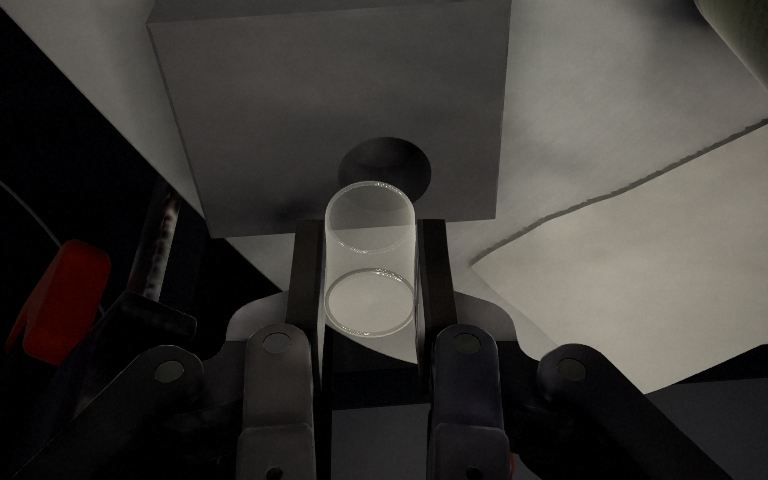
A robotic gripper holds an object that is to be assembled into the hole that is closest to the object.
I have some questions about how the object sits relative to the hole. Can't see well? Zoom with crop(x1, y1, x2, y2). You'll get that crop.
crop(220, 30, 520, 330)
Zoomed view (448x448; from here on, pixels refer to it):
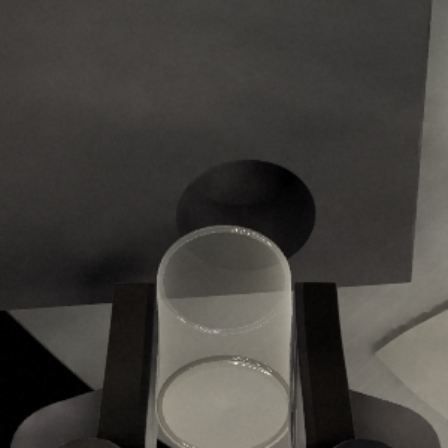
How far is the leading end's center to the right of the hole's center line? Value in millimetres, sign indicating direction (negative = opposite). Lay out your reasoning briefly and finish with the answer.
Leading end at x=224, y=280, hole at x=246, y=218
Gap along the axis ≈ 6.7 mm
Pushed straight in, it lands at x=223, y=256
Its miss has a component of 25.1 px to the left
Scale that way ≈ 5.49 px/mm
Offset = 25.1 / 5.49 = 4.6 mm
Answer: -4.6
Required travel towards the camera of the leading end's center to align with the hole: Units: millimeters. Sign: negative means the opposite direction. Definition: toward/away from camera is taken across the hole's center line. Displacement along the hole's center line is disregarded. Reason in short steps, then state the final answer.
Leading end at x=224, y=280, hole at x=246, y=218
Gap along the axis ≈ 6.7 mm
Pushed straight in, it lands at x=223, y=256
Its miss has a component of 37.4 px further from the camera
Scale that way ≈ 4.28 px/mm
Offset = 37.4 / 4.28 = 8.7 mm
Answer: 8.7
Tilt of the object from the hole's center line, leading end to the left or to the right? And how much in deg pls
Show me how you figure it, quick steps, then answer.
Leading end at x=224, y=280
30 mm back along its center line: x=225, y=393
If it were straight, that would be at x=229, y=404
The difference has a component of 2.9 px to the left
At about 6.31 px/mm, that's 2.9 / 6.31 = 0.5 mm
Its tail end leans asin(0.5 / 30) = 1° that way, so its leading end points to the right
Answer: Right, 1°
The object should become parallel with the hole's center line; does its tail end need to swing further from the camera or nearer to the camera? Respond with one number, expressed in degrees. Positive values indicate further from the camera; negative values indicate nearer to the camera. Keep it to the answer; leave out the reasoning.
5
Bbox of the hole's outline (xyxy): [176, 160, 315, 270]
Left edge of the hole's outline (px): x=175, y=221
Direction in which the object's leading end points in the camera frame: [-0.03, -0.62, 0.78]
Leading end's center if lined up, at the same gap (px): x=247, y=241
